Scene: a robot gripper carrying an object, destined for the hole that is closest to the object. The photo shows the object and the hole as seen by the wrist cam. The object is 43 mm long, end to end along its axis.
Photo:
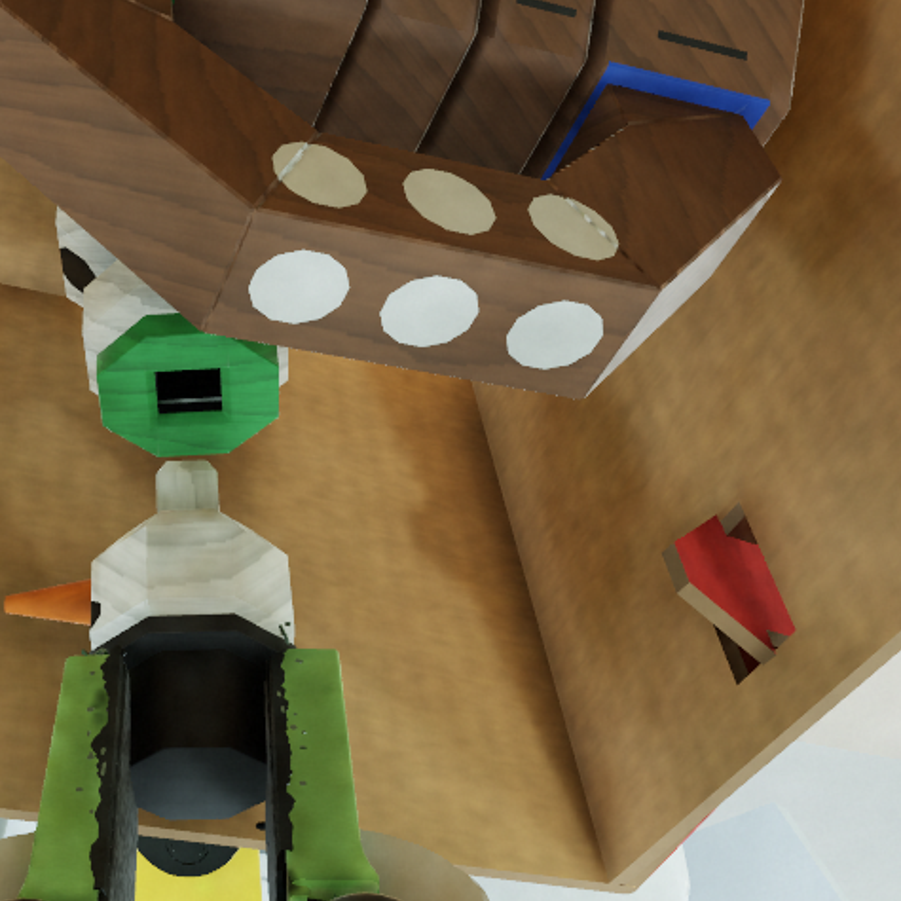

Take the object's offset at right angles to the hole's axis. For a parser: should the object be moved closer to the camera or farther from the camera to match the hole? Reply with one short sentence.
It should be moved closer to the camera.
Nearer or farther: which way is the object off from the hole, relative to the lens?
Farther
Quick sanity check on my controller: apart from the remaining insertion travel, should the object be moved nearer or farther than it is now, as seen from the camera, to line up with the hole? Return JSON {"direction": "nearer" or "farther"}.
{"direction": "nearer"}
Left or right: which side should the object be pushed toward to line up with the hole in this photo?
right
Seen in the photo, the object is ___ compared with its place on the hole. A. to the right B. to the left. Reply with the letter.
B
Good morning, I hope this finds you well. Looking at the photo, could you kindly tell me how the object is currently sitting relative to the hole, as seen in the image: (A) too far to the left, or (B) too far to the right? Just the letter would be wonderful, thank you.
A
